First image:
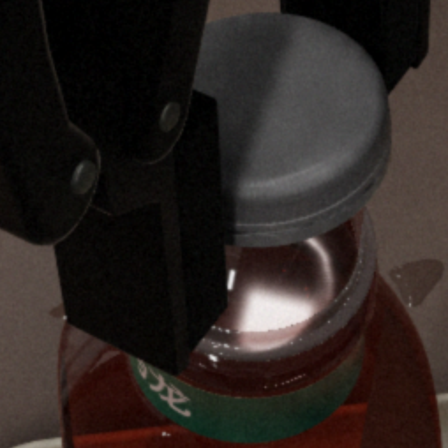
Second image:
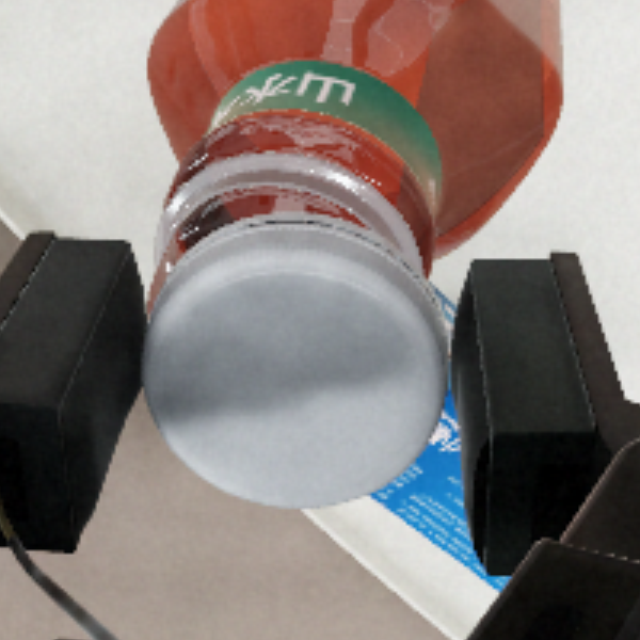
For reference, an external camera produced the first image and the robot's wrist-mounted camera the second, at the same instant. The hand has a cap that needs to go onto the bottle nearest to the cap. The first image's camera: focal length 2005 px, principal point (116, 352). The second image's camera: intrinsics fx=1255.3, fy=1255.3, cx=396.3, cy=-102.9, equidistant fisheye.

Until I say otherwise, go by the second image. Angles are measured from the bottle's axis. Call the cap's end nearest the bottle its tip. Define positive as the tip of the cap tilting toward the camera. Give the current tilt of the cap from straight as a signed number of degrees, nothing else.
-11

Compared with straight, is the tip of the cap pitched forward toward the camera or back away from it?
The tip is pitched back away from the camera.

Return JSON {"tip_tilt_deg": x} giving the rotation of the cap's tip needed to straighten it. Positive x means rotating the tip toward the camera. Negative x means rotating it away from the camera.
{"tip_tilt_deg": 11}

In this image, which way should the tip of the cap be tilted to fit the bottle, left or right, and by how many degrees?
Right, 3 degrees

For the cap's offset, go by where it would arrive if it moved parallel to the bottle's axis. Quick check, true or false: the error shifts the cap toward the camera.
True

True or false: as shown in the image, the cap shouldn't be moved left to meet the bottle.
False

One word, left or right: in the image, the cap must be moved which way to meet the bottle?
left
